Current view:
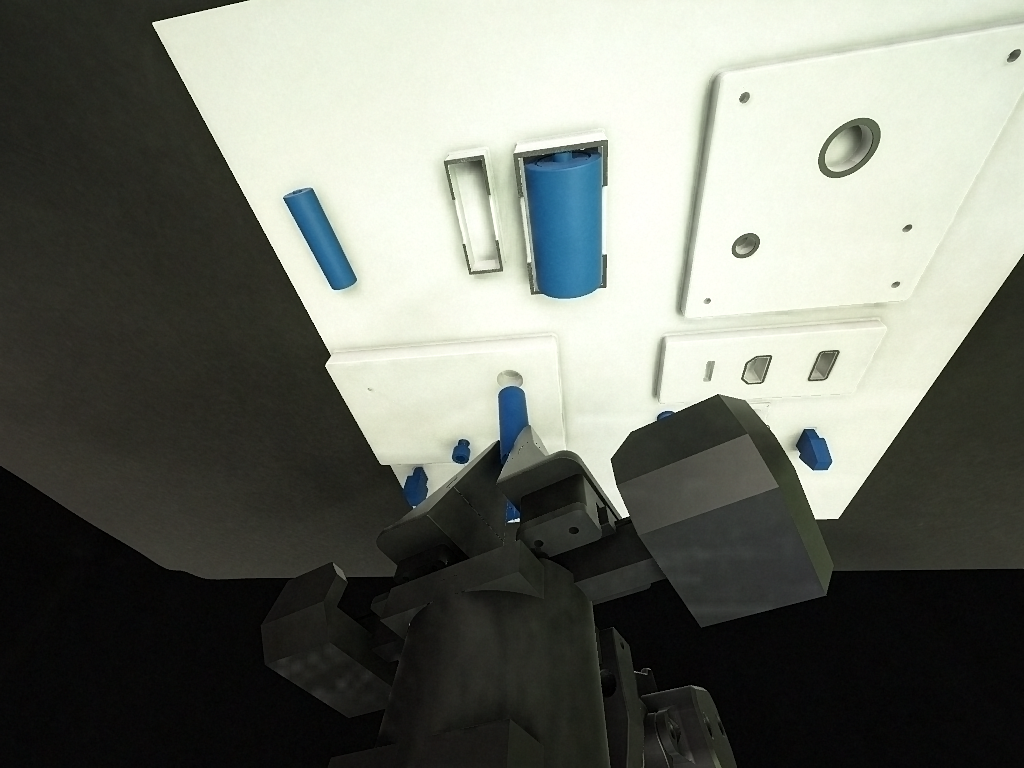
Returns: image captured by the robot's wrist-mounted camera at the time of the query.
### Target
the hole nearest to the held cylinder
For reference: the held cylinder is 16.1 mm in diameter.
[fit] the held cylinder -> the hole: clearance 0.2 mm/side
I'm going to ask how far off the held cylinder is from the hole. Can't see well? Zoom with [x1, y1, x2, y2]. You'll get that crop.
[430, 310, 590, 470]
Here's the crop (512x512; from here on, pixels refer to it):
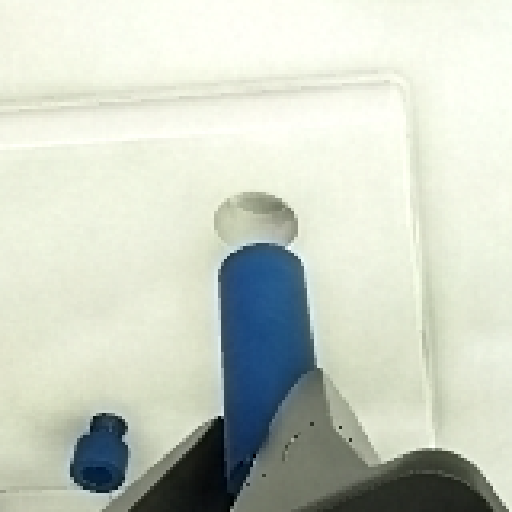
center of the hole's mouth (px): [255, 225]
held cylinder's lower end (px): [261, 274]
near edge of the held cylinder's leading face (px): [265, 241]
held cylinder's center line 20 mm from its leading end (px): [267, 351]
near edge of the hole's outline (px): [259, 192]
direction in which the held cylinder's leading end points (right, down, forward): [-0.06, -0.64, 0.76]
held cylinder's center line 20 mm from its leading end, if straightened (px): [252, 352]

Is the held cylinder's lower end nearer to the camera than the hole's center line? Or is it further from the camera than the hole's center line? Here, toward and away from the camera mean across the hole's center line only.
nearer

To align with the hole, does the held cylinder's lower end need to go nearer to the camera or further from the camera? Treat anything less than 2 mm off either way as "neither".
further

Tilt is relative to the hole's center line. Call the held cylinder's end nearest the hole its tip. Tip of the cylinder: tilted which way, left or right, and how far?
7° to the left

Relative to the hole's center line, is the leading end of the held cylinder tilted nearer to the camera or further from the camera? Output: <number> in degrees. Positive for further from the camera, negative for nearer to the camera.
+1

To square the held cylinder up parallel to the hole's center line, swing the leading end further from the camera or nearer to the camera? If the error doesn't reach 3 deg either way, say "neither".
neither
